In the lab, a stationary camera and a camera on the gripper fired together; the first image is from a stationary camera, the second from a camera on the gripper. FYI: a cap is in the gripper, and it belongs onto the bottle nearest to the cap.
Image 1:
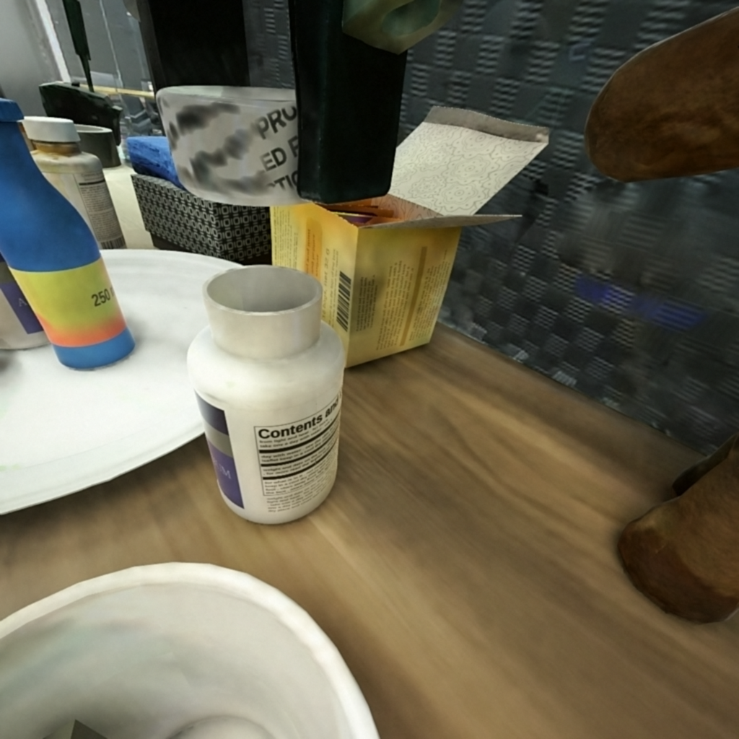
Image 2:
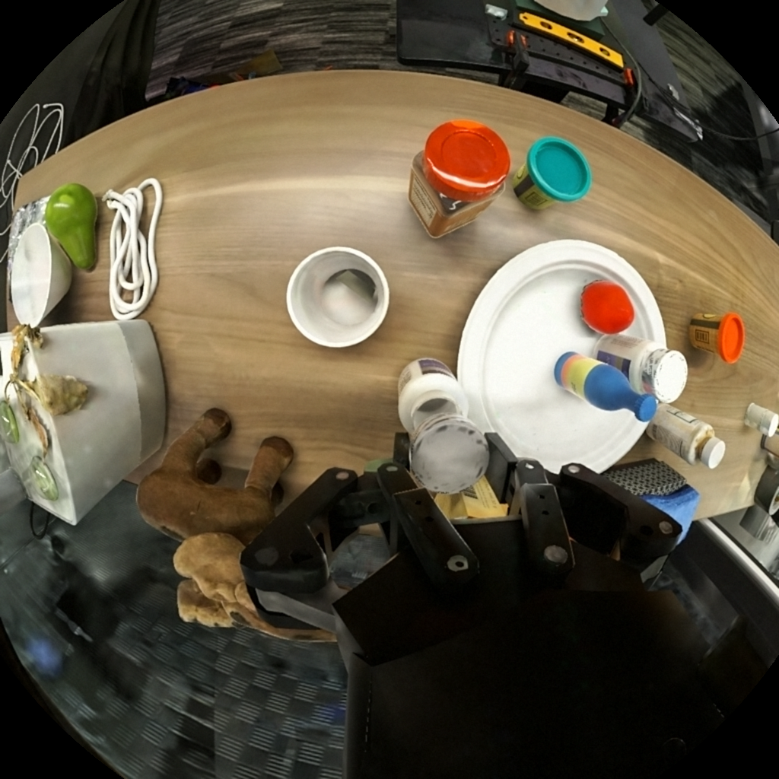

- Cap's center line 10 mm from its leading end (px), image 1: (262, 132)

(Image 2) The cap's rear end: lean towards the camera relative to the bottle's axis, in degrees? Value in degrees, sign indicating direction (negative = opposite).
5

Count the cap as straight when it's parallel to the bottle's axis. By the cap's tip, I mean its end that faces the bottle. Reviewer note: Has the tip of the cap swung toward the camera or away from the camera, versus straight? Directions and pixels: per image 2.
The tip has swung 5° away from the camera.
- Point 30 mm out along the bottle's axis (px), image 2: (444, 443)

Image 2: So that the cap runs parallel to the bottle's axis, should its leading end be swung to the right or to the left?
Right
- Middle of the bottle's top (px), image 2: (437, 421)
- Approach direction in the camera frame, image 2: [0.02, -0.27, 0.96]
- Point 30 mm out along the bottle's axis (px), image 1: (253, 155)
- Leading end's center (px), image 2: (445, 447)
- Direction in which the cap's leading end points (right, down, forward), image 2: [0.02, -0.19, 0.98]
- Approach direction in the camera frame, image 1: [-0.11, 0.79, 0.60]
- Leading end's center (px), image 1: (269, 183)

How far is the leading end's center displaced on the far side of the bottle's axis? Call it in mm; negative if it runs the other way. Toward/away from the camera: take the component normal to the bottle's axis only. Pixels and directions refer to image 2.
5.5

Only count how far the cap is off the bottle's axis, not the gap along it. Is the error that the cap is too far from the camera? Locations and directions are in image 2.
Yes
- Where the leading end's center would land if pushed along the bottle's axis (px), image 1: (275, 279)
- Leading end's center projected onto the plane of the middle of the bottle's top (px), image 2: (440, 429)
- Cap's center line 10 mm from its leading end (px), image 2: (448, 454)
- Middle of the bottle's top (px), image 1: (264, 286)

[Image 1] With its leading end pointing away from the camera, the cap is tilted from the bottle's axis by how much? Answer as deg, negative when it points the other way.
3
